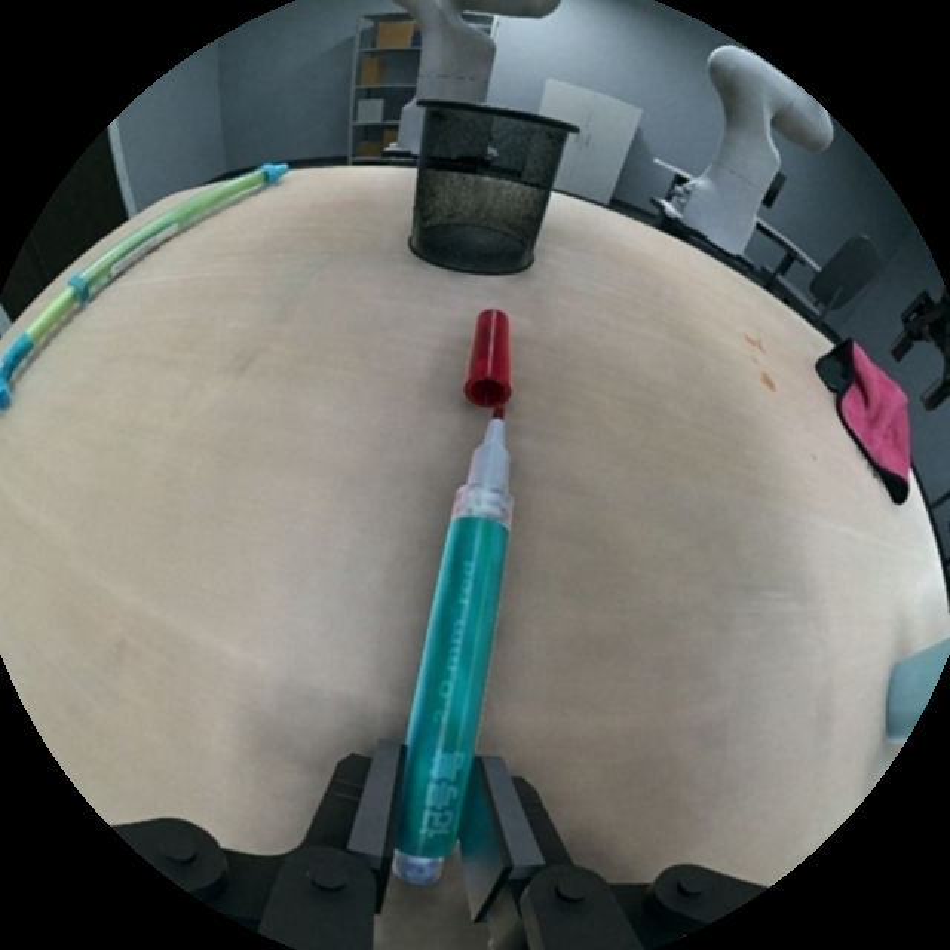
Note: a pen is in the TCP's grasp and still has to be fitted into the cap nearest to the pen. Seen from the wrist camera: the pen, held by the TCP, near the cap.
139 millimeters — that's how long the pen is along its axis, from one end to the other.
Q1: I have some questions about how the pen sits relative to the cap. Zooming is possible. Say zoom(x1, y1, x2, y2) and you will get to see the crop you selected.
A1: zoom(450, 330, 600, 480)
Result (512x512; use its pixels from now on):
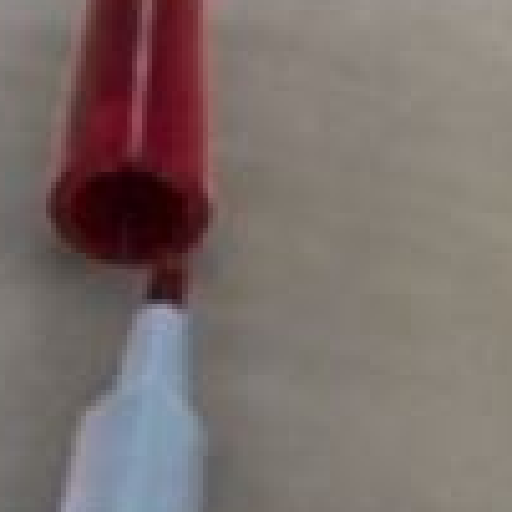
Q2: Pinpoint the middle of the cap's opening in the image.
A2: (128, 214)
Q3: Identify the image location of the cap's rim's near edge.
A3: (130, 170)
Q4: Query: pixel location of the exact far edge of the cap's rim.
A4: (127, 255)
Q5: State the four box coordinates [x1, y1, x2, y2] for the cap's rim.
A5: [67, 170, 190, 255]
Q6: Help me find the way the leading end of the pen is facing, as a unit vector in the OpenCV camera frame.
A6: [0.16, -0.84, 0.52]
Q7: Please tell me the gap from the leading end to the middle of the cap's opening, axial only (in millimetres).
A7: 6.8 mm
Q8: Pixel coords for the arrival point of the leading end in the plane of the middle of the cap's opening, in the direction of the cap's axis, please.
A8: (173, 217)
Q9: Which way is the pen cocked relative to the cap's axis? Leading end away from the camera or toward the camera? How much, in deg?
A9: away, 1°
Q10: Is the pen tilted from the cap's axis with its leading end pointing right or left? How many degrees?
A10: right, 5°
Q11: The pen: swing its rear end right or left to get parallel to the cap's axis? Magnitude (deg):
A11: right, 5°
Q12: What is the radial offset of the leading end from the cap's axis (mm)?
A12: 4.5 mm
